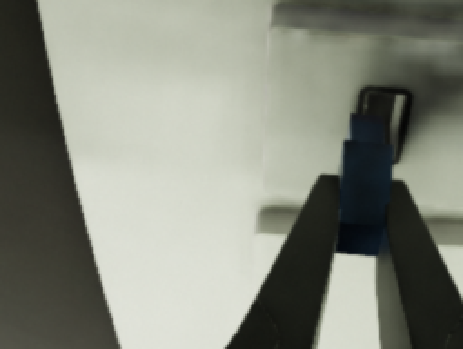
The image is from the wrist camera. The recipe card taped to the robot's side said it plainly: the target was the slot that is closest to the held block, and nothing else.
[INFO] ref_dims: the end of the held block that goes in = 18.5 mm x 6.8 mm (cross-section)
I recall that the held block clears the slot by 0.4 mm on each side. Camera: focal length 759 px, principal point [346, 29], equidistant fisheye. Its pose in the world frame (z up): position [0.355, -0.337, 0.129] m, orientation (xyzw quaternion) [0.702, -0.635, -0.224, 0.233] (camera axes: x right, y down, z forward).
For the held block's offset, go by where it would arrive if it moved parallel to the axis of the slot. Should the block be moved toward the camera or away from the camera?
toward the camera
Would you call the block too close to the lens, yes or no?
No
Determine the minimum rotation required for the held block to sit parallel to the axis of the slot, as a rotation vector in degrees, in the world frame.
[0, -2, 0]
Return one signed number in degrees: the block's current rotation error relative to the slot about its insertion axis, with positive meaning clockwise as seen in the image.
3
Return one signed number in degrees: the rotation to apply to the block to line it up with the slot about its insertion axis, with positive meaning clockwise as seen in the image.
-3
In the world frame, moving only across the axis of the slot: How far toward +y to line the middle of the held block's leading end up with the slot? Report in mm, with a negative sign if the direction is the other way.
-4
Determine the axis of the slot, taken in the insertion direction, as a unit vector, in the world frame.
[0.00, 0.00, -1.00]
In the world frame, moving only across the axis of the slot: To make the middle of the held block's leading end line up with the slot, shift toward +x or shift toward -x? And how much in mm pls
+x, 4 mm
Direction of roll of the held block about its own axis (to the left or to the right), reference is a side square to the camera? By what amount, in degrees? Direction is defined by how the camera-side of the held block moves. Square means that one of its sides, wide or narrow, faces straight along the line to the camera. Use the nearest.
right, 9°
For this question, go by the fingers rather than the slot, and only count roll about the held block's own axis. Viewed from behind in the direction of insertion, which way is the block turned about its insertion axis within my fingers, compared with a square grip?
Clockwise
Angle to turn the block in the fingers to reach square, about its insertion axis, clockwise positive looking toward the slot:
-3°
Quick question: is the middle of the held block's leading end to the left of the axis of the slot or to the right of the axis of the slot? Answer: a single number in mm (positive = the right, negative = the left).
-4
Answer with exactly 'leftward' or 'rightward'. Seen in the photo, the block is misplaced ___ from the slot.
leftward
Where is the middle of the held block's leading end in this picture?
[360, 145]
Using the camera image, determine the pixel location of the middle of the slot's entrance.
[380, 128]
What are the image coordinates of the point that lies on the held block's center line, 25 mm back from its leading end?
[360, 237]
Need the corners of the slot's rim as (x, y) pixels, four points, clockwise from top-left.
[367, 92], [404, 95], [392, 160], [358, 157]
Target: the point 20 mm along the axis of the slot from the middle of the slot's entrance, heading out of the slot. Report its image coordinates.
[381, 200]
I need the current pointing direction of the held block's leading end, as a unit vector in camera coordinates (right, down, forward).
[0.01, -0.59, 0.81]
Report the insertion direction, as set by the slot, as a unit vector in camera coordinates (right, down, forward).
[0.02, -0.61, 0.79]
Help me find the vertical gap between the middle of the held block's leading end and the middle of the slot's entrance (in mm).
2 mm
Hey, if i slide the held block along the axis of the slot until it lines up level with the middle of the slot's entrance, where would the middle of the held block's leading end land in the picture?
[360, 138]
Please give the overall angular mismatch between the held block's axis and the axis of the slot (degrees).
2°
